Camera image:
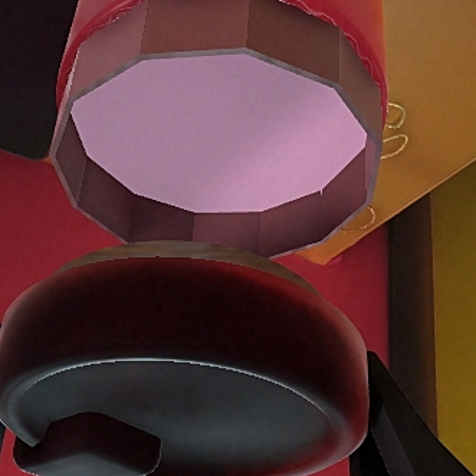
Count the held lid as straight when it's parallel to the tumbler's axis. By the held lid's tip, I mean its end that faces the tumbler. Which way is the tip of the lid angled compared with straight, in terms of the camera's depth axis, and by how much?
Away from the camera, 3°
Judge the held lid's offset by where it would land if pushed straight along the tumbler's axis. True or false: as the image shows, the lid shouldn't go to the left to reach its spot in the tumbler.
True
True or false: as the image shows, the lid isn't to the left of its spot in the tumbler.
False
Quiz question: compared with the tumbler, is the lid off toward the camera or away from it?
Away from it
